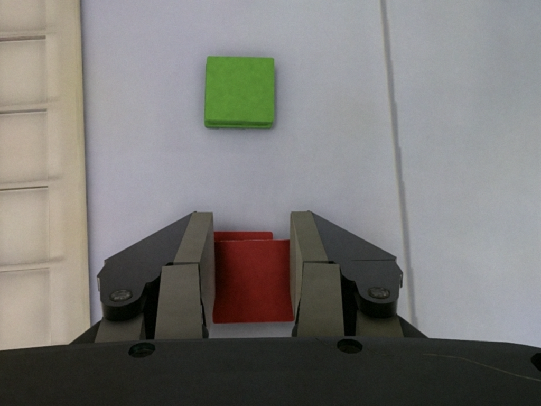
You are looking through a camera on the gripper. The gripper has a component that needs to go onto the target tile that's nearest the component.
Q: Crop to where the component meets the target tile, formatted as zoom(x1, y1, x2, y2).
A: zoom(150, 190, 320, 360)
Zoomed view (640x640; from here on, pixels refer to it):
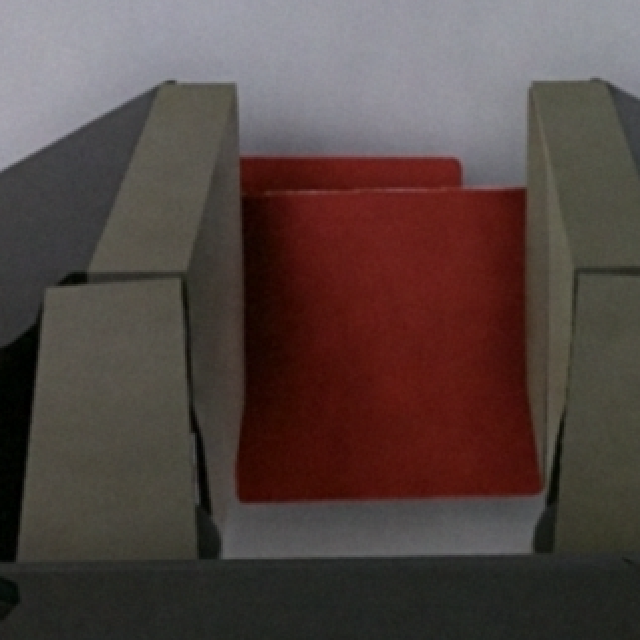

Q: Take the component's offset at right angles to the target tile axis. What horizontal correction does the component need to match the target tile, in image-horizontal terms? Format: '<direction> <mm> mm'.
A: left 5.7 mm

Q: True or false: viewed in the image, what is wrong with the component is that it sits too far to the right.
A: True

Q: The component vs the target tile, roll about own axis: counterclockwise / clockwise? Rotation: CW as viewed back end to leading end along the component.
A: counterclockwise

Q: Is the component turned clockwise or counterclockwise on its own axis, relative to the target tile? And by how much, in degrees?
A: 2° counterclockwise

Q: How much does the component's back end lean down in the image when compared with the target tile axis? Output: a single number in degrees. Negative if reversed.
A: 7

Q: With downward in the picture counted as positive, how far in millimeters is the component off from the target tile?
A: +5.0 mm

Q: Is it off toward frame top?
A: No
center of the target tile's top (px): [327, 290]
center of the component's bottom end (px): [387, 341]
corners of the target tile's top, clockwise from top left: [194, 154], [463, 155], [463, 429], [187, 429]
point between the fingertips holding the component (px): [385, 240]
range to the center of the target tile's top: 17.3 cm
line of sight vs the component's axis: 6°
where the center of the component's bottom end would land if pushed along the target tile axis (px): [386, 343]
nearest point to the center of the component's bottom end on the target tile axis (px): [321, 282]
